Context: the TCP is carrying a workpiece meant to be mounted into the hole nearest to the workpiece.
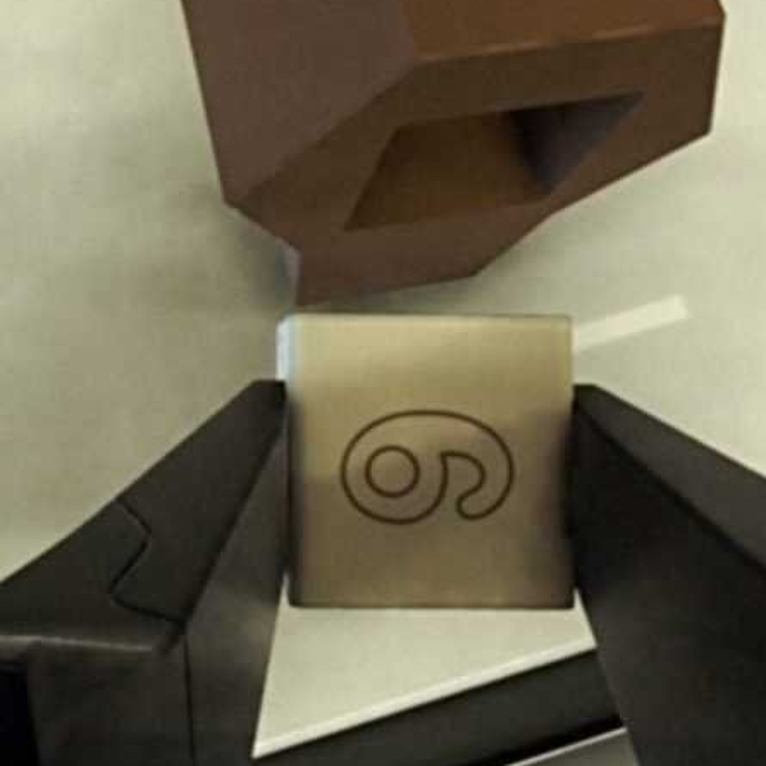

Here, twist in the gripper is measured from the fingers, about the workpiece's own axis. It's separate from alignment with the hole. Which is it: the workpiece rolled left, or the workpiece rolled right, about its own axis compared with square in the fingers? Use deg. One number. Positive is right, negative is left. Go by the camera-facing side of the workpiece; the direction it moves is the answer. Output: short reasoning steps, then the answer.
Across its leading end, its midline runs from x=282, y=319 to x=531, y=322
Square in the fingers, that would run from x=282, y=320 to x=534, y=322
So it's rolled about 5° right
So: 5

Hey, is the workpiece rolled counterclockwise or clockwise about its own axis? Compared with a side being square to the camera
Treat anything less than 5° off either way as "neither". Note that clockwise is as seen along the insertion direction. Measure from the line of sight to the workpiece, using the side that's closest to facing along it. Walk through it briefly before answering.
Across its leading end, its midline runs from x=282, y=319 to x=531, y=322
Square to the camera, that would run from x=283, y=321 to x=536, y=321
So it's rolled about 10° clockwise
So: clockwise

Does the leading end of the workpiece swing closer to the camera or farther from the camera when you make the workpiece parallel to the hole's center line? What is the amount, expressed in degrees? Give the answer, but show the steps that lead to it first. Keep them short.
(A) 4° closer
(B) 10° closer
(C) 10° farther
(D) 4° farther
If it were straight, the workpiece would be seen about 77° from end-on
It's seen about 87° from end-on
Its rear end leans 87 - 77 = 10° farther from the camera, so its leading end points closer to the camera
So: C

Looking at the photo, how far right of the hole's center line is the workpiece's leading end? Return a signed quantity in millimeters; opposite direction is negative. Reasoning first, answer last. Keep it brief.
Leading end at x=407, y=321, hole at x=480, y=168
Gap along the axis ≈ 20.5 mm
Pushed straight in, it lands at x=366, y=167
Its miss has a component of 109.1 px left
Scale that way ≈ 7.87 px/mm
Offset = 109.1 / 7.87 = 13.9 mm
So: -13.9

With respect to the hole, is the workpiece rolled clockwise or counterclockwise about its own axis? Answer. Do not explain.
counterclockwise

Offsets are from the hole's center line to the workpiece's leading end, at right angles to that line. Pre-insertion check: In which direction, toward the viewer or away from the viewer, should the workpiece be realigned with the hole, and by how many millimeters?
Away from the viewer, 12.1 mm

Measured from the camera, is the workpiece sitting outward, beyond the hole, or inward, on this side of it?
Inward

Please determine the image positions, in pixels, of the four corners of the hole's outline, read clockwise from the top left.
x=396, y=125, x=650, y=89, x=542, y=201, x=340, y=233

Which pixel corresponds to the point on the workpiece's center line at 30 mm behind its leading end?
x=407, y=576

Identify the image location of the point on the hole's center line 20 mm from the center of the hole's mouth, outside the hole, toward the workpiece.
x=522, y=308

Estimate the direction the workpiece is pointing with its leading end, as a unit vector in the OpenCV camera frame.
[0.01, -1.00, 0.07]

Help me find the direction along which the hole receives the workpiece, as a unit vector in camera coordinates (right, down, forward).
[-0.20, -0.94, 0.28]
